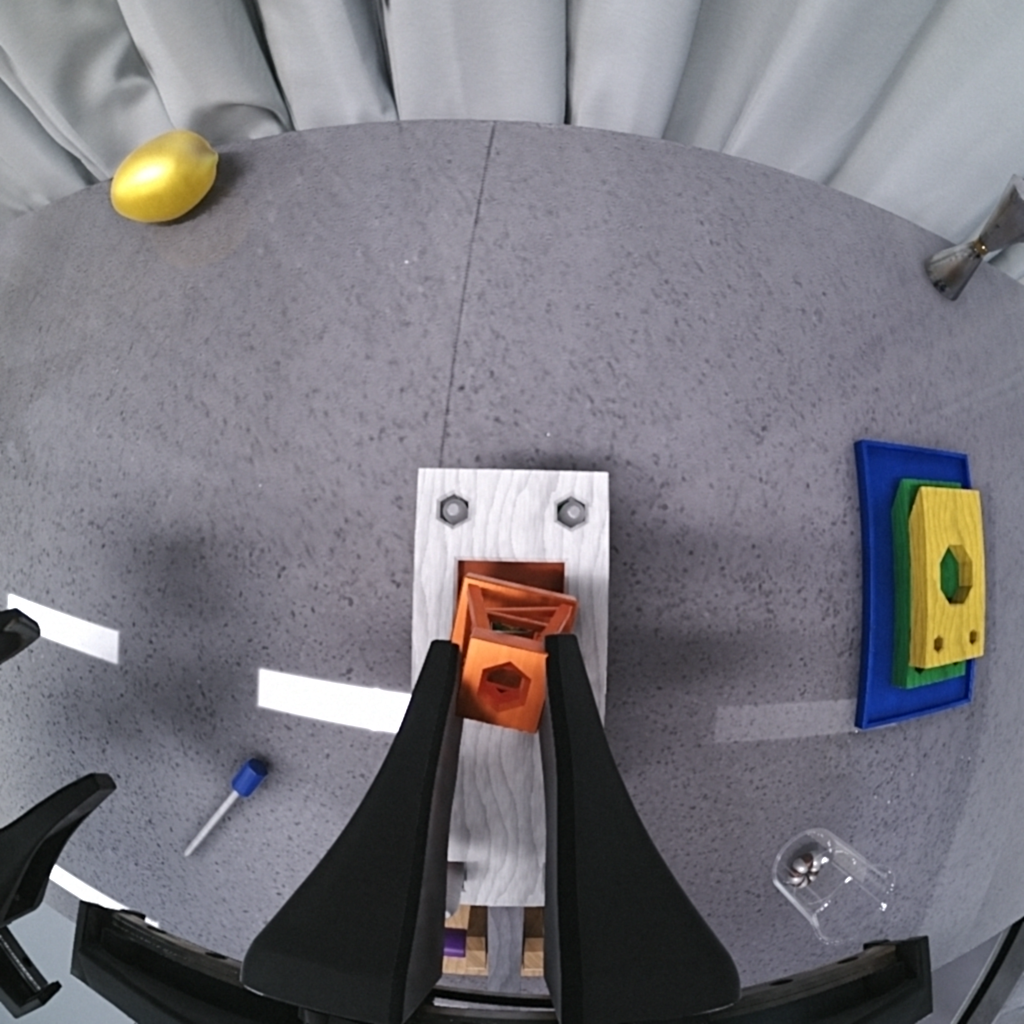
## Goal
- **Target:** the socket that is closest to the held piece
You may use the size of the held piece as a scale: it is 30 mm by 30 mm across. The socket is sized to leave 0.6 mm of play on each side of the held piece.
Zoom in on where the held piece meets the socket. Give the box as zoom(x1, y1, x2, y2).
zoom(370, 470, 680, 780)
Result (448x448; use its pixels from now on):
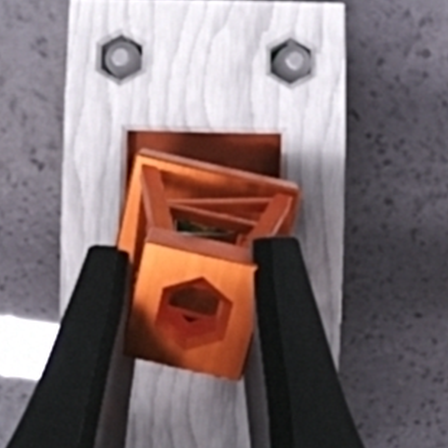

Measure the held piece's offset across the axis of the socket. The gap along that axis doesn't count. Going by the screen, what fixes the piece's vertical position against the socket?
Bring it higher

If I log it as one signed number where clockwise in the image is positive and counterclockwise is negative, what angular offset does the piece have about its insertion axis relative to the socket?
12°

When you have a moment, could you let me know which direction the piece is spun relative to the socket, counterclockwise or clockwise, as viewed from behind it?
Clockwise

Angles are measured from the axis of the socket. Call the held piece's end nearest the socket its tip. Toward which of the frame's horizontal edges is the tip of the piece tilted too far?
Toward the top edge

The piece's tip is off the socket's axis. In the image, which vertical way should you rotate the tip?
Down

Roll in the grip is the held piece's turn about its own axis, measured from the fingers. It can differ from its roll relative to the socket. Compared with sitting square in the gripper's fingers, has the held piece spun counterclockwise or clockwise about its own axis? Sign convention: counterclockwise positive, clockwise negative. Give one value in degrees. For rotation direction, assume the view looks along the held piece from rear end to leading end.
-12

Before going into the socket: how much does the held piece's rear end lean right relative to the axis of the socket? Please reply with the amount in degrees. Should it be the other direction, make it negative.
-1
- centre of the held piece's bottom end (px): (201, 241)
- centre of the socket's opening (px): (202, 209)
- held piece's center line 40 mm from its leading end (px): (193, 311)
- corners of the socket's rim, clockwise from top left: (123, 126), (285, 130), (282, 290), (119, 287)
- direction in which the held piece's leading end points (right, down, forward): [0.02, 0.01, 1.00]

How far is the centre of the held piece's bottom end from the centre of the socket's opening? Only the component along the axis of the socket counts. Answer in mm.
Hard to tell when looking along the axis: roughly 0 to 14 mm. A look from the side would settle it.
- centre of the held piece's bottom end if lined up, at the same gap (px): (202, 211)
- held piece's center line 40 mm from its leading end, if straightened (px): (200, 273)
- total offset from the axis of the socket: 5.7 mm
